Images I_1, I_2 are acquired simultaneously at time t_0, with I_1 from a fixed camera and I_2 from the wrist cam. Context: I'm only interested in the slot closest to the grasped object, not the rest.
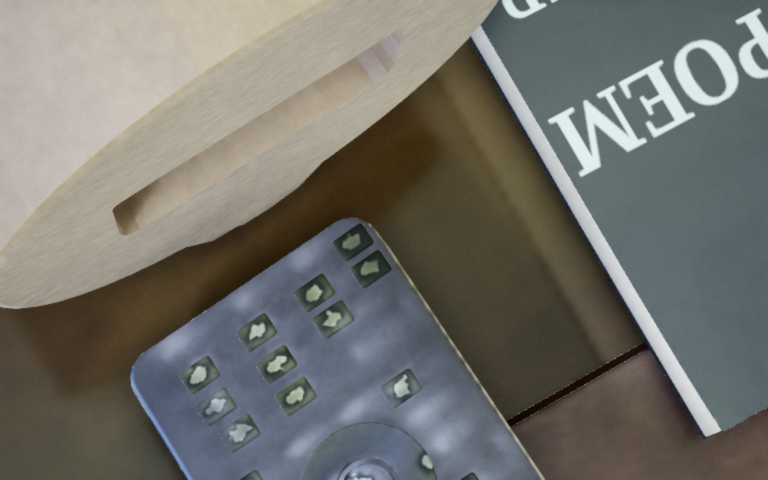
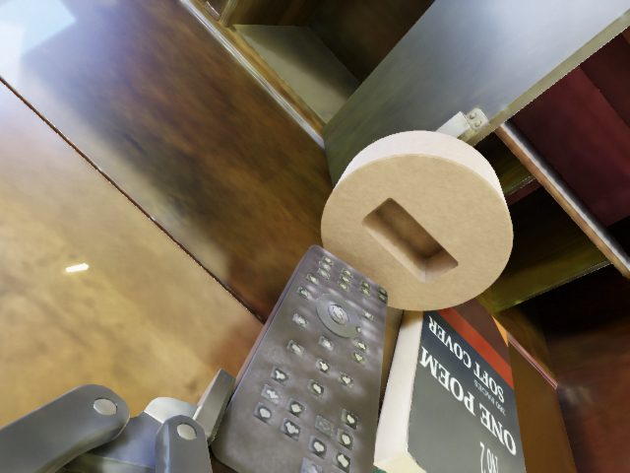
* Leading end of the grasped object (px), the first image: (250, 296)
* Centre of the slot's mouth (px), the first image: (259, 136)
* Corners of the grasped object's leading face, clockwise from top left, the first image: (126, 361), (349, 210), (368, 233), (157, 377)
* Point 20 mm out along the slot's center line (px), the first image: (318, 224)
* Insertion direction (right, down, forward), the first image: [-0.55, -0.82, 0.14]
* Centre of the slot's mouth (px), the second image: (408, 243)
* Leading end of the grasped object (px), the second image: (342, 277)
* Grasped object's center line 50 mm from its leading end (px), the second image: (326, 329)
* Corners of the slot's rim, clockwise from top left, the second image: (357, 222), (391, 195), (460, 264), (423, 284)
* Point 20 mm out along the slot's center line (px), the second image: (405, 261)
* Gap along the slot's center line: 18 mm
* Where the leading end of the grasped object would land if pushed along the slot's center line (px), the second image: (348, 261)
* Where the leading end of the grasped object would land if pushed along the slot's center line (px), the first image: (202, 223)
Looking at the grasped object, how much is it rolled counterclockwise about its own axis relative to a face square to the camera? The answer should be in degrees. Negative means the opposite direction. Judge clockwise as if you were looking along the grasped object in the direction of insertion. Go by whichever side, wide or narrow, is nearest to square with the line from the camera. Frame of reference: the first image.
6
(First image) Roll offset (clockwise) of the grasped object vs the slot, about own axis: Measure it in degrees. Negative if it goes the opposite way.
-11
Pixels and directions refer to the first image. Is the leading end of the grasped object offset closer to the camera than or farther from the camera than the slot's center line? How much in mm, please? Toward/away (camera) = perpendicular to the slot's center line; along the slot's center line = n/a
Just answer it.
Farther, 40 mm
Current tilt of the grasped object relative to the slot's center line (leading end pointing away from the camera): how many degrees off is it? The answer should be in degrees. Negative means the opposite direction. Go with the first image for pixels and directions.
7
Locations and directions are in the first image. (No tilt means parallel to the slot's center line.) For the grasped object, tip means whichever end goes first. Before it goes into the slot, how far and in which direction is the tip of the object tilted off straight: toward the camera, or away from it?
7° away from the camera
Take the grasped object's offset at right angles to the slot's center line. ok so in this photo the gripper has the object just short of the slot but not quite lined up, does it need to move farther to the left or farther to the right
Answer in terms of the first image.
farther to the right
